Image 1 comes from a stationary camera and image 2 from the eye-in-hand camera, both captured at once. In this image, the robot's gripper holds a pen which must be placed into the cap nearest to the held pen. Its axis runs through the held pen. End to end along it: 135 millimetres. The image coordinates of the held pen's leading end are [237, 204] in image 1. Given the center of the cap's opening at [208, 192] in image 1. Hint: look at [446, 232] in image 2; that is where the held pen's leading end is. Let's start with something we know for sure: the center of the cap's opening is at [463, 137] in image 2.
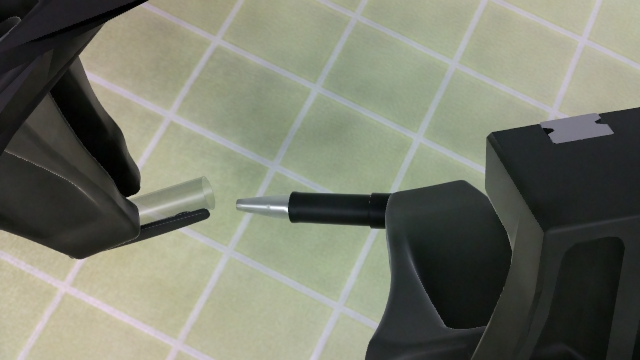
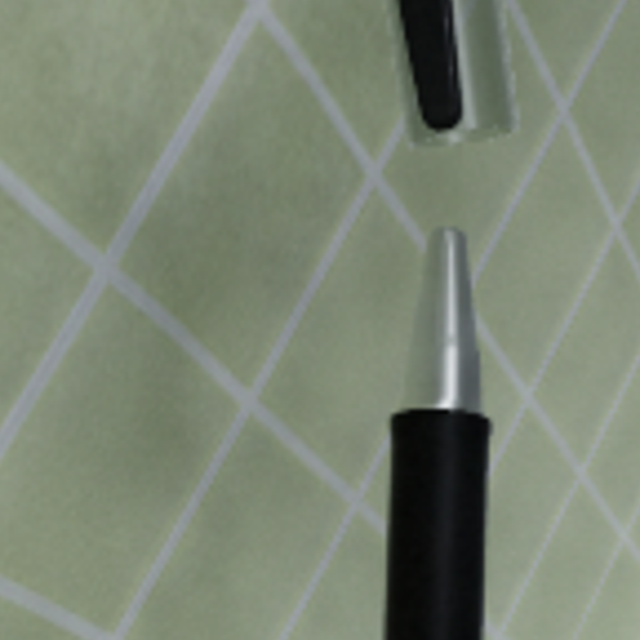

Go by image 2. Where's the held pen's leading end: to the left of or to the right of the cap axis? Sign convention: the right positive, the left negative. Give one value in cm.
-0.25
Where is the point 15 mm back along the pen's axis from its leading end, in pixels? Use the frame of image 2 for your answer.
[440, 413]
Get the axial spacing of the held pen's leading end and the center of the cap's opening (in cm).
0.76
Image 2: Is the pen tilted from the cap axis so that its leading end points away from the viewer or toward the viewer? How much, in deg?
16.3° away
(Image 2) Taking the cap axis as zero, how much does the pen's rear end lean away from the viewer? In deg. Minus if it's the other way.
-16.3
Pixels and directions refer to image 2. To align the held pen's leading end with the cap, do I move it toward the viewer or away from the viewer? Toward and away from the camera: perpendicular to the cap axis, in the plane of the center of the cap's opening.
Away
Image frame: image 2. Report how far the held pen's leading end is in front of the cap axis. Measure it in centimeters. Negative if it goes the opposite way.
0.57
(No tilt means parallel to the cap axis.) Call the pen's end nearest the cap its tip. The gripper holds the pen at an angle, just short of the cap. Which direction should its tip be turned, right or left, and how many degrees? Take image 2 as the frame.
Left, 10.2 degrees
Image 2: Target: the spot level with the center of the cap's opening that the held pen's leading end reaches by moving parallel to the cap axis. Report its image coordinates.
[432, 135]
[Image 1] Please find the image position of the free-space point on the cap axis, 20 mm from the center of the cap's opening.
[277, 172]
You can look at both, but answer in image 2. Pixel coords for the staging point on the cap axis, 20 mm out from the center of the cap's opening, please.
[496, 374]
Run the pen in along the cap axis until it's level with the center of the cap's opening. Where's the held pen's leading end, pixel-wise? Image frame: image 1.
[211, 212]
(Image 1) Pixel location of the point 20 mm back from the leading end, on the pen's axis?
[309, 207]
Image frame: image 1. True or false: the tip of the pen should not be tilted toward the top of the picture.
True
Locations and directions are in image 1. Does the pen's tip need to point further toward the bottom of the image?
Yes
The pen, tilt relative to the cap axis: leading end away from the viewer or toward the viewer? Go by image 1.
Away
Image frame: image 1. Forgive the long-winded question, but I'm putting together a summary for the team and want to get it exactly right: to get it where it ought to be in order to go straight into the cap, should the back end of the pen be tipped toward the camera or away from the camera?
Away
